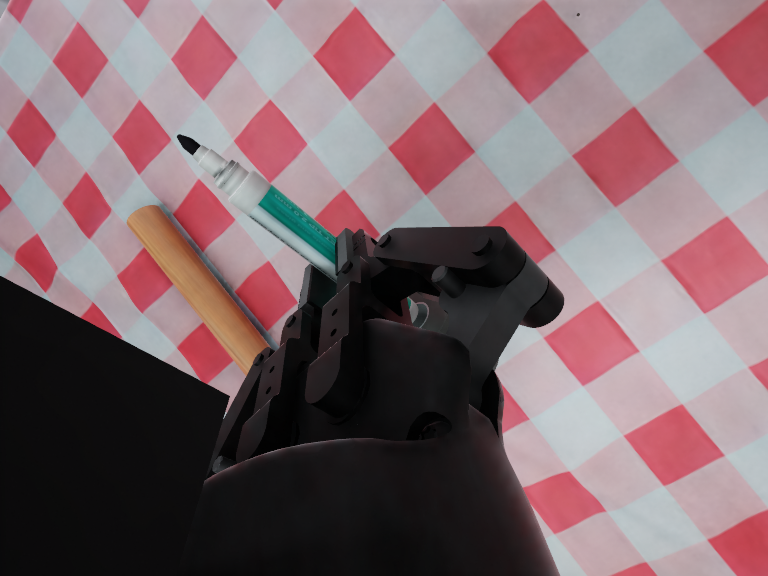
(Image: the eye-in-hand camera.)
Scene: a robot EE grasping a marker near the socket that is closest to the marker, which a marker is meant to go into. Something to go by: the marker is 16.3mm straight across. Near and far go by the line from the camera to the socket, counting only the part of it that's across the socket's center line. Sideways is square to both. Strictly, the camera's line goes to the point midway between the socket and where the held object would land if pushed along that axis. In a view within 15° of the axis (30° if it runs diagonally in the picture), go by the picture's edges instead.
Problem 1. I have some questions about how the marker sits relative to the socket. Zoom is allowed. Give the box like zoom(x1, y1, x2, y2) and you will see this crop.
zoom(360, 270, 460, 370)
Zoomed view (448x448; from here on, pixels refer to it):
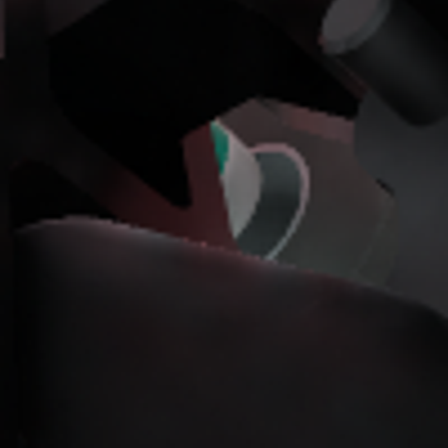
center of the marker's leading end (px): (216, 212)
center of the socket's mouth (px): (241, 215)
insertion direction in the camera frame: [0.66, 0.55, 0.50]
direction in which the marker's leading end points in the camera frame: [0.70, 0.56, 0.45]
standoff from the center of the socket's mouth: 1.6 mm
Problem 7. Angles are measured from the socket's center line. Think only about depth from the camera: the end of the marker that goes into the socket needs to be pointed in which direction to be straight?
Away from the camera
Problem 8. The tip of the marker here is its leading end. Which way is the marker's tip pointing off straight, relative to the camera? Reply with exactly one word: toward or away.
toward
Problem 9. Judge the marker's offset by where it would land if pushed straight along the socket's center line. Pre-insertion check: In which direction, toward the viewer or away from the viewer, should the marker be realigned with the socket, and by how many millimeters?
Toward the viewer, 1.8 mm
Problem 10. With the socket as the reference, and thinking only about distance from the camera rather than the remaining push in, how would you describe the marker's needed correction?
Closer to the camera
